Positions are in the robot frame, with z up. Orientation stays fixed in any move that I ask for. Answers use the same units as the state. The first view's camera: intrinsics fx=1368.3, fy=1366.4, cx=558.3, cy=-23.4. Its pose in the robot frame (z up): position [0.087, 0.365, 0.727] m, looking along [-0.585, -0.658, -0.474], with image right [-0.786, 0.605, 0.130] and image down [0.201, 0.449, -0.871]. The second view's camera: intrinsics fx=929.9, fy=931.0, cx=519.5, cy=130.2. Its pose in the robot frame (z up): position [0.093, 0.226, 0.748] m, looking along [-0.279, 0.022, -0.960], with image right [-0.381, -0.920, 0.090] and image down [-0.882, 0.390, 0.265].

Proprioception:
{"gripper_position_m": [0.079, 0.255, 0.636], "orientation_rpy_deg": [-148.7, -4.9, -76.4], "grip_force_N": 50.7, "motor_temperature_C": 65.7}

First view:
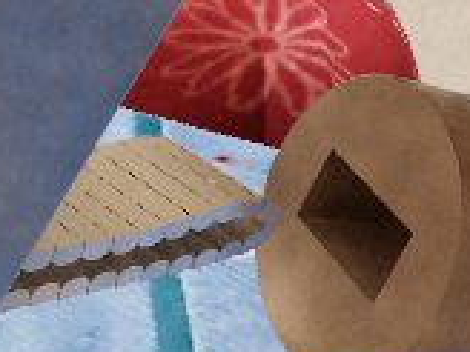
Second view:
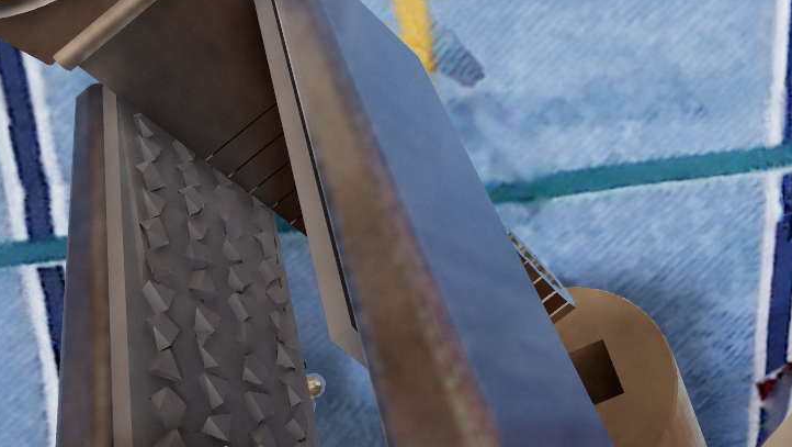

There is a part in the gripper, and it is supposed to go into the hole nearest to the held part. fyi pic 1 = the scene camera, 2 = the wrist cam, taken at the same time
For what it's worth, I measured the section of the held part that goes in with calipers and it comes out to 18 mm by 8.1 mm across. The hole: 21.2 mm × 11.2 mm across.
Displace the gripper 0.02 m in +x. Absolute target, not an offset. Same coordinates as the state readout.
[0.099, 0.255, 0.636]

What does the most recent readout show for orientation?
[-148.7, -4.9, -76.4]
